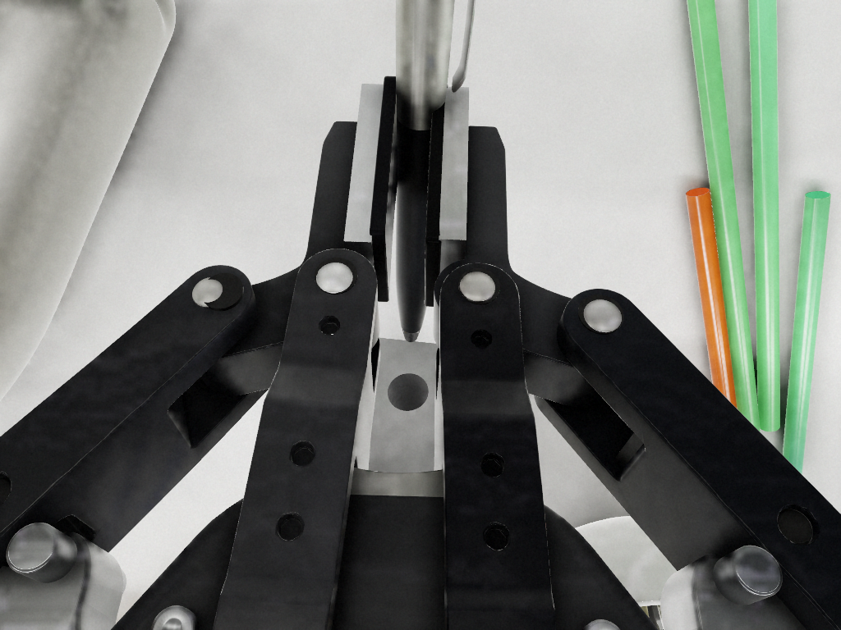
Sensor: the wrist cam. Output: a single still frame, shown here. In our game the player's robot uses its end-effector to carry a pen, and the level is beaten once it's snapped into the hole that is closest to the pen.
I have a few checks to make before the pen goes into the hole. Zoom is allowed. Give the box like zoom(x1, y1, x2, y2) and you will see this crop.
zoom(320, 250, 520, 450)
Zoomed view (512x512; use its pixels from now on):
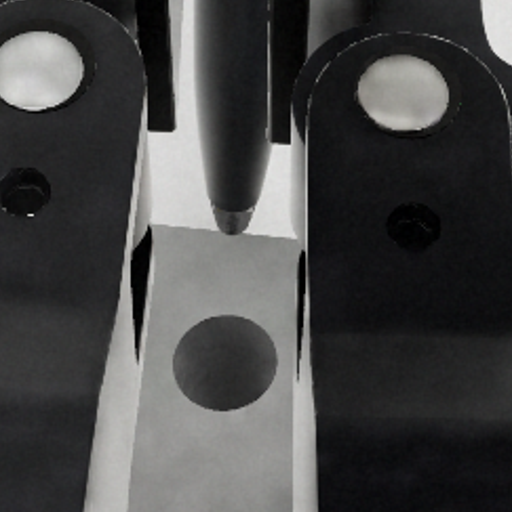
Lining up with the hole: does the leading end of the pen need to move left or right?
left
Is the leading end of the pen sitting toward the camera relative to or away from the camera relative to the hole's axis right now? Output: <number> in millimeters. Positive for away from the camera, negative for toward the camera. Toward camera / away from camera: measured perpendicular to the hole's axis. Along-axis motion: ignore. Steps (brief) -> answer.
Leading end at [232, 224], hole at [224, 362]
Gap along the axis ≈ 22.0 mm
Pushed straight in, it lands at [248, 313]
Its miss has a component of 43.9 px away from the camera
Scale that way ≈ 7.67 px/mm
Offset = 43.9 / 7.67 = 5.7 mm
Final answer: +5.7
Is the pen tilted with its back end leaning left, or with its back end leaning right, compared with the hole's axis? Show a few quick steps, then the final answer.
Leading end at [232, 224]
30 mm back along its center line: [239, 52]
If it were straight, that would be at [205, 72]
The difference has a component of 37.5 px right
At about 10.61 px/mm, that's 37.5 / 10.61 = 3.5 mm
Its back end leans asin(3.5 / 30) = 7° that way, so its leading end points left
Final answer: right
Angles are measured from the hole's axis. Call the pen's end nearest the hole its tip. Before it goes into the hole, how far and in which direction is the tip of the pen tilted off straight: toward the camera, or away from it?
3° toward the camera
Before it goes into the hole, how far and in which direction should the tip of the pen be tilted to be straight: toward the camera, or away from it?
3° away from the camera
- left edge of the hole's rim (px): [173, 372]
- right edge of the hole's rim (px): [276, 352]
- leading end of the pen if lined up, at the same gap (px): [206, 277]
